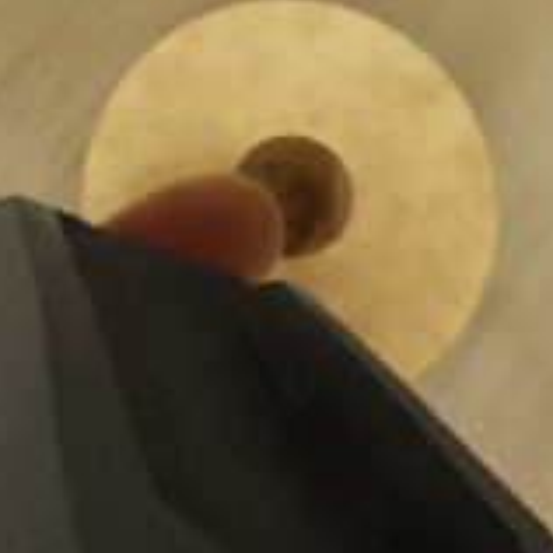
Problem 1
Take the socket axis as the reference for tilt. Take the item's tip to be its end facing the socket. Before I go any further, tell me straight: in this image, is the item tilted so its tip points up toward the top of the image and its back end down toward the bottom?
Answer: Yes

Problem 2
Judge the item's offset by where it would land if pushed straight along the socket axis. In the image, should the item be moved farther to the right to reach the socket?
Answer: Yes

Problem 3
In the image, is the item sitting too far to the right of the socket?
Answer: No

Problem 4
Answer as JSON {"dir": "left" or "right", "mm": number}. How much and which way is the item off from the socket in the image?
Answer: {"dir": "left", "mm": 10.5}

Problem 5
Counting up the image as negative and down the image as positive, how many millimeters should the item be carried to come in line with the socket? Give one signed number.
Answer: -5.9 mm

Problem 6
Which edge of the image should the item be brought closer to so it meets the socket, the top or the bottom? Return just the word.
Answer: top

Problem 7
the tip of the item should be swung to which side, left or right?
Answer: left

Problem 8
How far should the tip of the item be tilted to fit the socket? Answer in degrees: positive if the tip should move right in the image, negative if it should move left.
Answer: -23°
